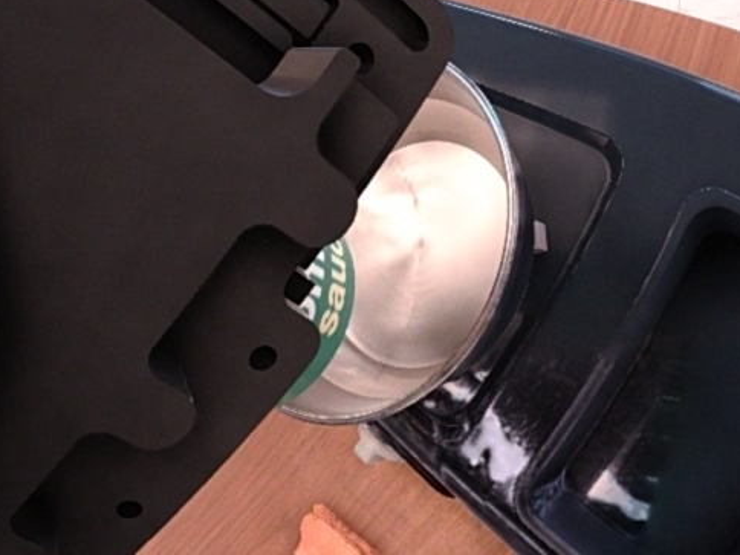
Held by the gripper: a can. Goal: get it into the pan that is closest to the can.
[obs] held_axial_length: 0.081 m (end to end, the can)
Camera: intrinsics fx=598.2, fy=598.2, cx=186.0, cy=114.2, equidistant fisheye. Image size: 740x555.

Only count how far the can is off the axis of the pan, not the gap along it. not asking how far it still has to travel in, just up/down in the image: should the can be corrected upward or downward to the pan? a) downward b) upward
b

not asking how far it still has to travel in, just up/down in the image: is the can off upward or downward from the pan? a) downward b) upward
a

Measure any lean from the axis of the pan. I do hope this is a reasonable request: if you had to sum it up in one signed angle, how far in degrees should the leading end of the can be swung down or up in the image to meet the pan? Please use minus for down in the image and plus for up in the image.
+11°

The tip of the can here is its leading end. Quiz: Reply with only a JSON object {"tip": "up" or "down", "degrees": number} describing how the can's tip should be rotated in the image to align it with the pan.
{"tip": "up", "degrees": 11}

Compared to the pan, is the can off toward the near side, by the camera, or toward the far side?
Toward the far side, 7.0 mm.

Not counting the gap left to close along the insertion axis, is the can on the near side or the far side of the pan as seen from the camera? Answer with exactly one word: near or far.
far

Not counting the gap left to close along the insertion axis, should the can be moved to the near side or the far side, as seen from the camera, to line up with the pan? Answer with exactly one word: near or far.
near
